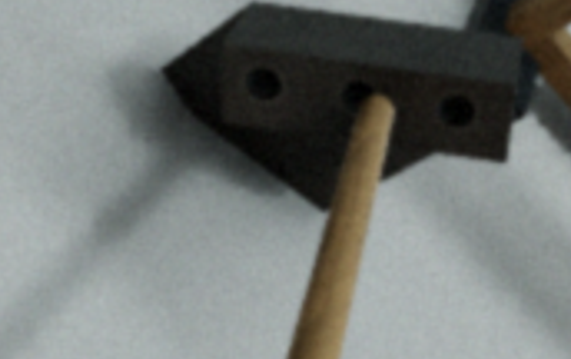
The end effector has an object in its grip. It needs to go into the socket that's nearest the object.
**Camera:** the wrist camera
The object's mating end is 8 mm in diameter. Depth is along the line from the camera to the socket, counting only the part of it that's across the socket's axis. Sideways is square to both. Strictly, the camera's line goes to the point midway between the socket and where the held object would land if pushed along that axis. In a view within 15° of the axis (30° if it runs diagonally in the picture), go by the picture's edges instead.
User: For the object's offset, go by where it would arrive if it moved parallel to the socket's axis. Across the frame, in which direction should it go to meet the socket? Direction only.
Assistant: left
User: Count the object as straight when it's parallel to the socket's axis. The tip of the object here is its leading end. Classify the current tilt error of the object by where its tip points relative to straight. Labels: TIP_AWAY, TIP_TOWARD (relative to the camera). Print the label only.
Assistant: TIP_AWAY
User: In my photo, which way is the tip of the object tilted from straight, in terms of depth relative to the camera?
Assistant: Away from the camera
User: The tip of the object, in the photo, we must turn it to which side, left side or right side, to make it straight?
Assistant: right
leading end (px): (377, 108)
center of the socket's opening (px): (358, 97)
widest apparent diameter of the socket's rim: 38 px
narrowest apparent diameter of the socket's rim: 33 px
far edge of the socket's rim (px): (353, 112)
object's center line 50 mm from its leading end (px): (348, 221)
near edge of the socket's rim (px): (365, 82)
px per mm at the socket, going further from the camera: 3.7
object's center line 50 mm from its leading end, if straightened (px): (330, 232)
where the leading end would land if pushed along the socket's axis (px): (379, 101)
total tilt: 5.0 degrees
